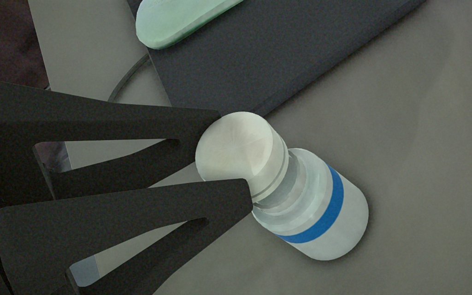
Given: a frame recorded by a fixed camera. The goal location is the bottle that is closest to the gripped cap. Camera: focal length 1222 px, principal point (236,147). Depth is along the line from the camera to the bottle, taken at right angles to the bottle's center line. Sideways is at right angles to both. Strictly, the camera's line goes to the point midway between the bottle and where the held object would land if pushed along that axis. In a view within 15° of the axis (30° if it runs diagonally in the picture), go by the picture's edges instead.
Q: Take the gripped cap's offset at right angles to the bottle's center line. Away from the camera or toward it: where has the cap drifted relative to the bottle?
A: Away from it
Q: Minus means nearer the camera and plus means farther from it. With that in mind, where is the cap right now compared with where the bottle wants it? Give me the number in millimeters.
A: +3.6 mm
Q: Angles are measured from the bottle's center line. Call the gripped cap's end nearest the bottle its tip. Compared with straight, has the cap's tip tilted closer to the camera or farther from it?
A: Farther from the camera.
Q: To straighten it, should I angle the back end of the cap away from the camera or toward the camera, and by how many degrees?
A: Away from the camera, 6.7 degrees
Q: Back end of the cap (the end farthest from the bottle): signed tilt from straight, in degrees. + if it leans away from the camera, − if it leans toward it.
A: -6.7°
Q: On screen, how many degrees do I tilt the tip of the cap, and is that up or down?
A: 7.2°, up
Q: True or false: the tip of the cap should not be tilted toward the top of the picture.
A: False
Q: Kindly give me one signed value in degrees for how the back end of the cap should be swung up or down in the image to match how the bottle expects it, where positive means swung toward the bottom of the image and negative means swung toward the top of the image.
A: +7.2°
